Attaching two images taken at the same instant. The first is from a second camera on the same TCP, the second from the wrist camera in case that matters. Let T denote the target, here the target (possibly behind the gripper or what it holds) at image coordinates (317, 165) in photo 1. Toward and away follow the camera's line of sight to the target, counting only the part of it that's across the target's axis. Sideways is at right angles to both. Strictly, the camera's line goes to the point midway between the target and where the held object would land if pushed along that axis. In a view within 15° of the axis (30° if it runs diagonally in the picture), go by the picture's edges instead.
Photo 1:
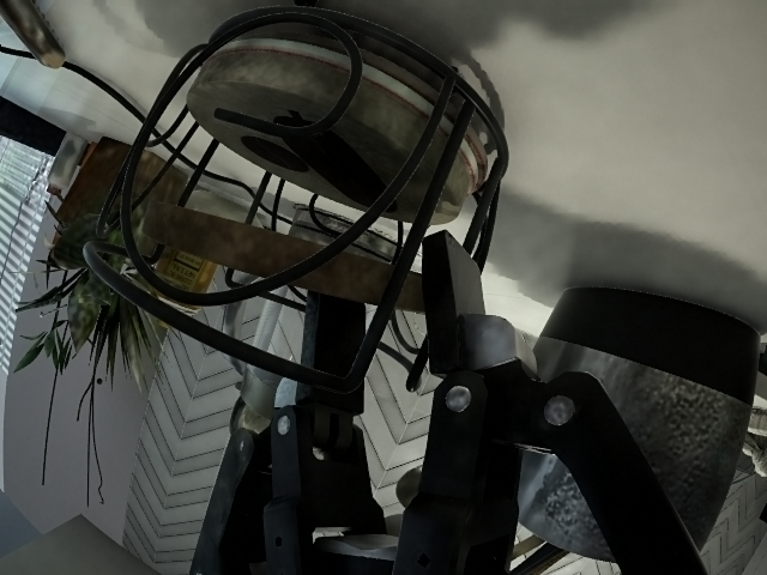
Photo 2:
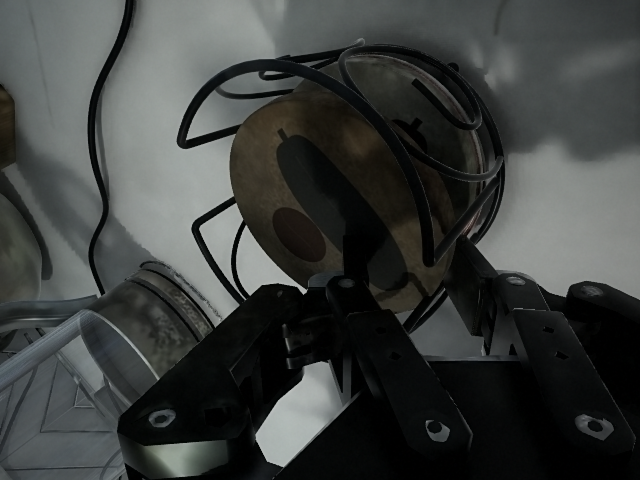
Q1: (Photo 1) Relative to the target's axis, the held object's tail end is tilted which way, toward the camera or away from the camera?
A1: away

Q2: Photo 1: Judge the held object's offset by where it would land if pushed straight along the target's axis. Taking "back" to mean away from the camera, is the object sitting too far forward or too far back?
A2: too far forward

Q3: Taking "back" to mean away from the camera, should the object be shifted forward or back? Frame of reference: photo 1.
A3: back

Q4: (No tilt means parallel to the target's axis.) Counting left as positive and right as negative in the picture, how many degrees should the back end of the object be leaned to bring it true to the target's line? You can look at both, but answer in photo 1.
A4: 7°
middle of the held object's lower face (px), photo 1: (300, 240)
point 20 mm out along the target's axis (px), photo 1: (293, 219)
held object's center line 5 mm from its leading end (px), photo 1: (296, 255)
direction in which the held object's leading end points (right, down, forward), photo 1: [0.27, -0.96, -0.05]
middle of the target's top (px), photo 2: (359, 178)
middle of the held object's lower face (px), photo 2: (337, 209)
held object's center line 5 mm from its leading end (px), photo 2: (330, 216)
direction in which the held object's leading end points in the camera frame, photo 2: [0.54, -0.58, 0.61]
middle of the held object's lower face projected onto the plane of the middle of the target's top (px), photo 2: (368, 186)
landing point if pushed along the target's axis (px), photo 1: (331, 169)

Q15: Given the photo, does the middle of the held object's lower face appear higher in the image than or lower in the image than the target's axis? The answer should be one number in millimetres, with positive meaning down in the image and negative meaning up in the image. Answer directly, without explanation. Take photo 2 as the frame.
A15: 5

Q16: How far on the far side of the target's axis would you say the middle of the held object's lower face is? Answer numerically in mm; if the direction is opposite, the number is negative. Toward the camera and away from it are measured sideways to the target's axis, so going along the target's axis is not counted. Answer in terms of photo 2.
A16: -1
